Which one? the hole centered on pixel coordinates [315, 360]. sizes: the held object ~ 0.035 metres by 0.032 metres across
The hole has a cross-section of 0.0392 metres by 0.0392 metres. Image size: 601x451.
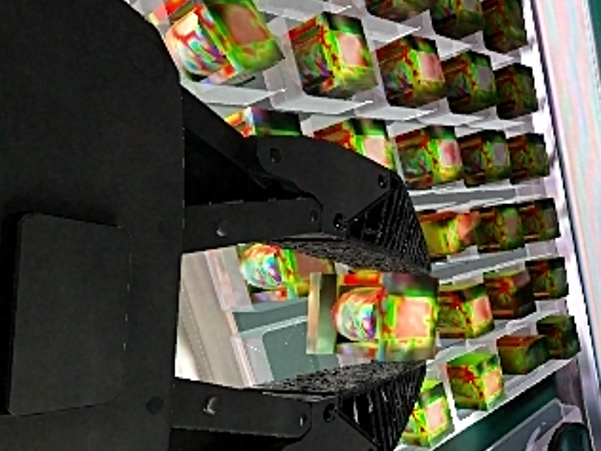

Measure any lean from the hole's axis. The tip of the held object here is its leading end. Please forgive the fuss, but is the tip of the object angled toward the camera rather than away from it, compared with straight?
No
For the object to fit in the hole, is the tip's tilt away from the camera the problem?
Yes
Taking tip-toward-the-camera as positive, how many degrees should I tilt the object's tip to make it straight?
7 degrees
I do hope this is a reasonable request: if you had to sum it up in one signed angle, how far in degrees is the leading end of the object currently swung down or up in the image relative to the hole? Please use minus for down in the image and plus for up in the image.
+4°
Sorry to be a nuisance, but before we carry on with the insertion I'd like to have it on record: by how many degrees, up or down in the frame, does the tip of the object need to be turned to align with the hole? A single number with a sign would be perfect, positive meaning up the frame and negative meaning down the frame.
-4°
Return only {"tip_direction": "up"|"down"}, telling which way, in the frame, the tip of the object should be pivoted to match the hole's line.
{"tip_direction": "down"}
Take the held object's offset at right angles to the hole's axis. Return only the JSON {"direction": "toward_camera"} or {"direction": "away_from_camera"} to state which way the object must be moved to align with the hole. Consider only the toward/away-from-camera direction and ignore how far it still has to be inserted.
{"direction": "away_from_camera"}
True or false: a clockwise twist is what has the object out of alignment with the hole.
True
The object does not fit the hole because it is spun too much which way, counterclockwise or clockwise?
clockwise
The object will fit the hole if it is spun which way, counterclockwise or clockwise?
counterclockwise
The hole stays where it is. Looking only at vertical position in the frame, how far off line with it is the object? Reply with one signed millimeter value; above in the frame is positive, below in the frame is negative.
+21.3 mm
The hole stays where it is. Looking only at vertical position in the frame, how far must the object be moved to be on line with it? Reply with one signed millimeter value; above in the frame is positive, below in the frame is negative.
-21.3 mm
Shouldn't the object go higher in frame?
No
